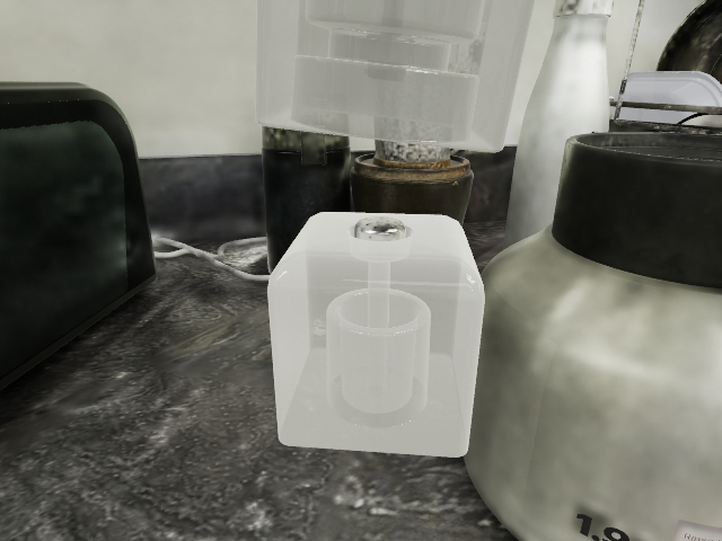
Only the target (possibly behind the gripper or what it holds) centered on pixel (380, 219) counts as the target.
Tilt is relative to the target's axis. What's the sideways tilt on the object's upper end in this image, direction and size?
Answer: Right, 6°
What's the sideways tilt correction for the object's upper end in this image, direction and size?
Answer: Left, 6°
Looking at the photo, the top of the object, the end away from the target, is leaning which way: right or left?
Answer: right
